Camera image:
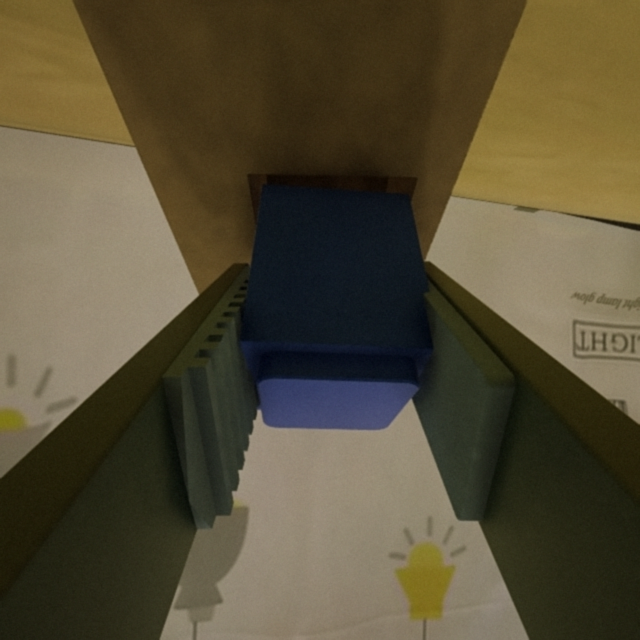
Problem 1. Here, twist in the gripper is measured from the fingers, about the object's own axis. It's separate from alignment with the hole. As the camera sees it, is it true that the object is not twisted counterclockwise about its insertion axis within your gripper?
Yes

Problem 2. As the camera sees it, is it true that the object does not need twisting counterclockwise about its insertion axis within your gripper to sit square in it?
No

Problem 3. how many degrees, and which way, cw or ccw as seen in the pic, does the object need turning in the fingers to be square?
5.5° ccw

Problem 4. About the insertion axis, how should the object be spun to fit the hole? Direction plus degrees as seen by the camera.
CCW 3.2°
